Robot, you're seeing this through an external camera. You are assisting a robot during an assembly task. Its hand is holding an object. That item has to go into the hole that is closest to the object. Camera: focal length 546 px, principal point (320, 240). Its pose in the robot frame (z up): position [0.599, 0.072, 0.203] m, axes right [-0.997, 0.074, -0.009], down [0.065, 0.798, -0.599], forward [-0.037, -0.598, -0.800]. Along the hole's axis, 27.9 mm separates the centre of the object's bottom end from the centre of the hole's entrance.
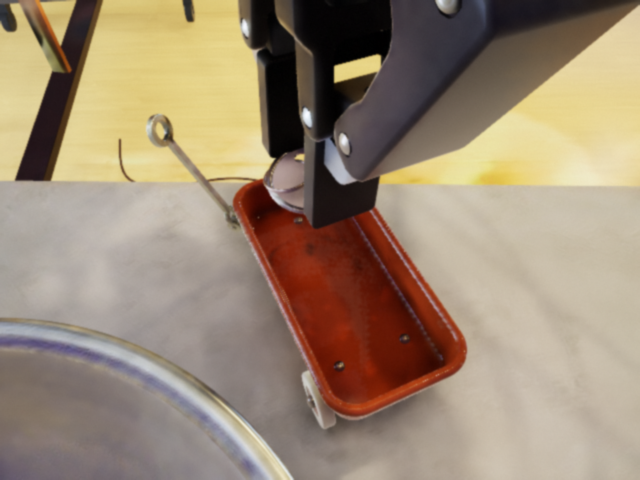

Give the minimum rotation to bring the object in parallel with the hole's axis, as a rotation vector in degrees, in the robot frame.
[2, -2, 0]
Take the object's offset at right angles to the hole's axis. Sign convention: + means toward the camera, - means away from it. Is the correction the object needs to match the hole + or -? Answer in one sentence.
The correction is +.
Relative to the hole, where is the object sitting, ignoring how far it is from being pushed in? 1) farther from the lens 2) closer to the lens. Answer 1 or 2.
1
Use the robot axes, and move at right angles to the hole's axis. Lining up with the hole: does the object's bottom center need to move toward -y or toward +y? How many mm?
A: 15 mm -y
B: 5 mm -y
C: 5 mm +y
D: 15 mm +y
D
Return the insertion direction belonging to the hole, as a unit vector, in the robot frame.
[0.00, 0.00, -1.00]
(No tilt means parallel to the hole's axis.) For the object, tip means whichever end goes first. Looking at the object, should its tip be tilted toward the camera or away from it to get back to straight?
toward
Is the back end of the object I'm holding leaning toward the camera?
Yes.
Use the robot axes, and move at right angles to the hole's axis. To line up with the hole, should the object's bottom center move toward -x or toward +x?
-x
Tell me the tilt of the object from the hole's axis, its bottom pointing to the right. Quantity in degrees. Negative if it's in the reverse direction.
+2
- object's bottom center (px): (312, 178)
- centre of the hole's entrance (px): (338, 264)
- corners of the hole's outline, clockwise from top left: (234, 192), (336, 158), (469, 355), (341, 413)
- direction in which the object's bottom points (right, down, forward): [0.04, 0.57, 0.82]
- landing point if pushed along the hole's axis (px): (314, 231)
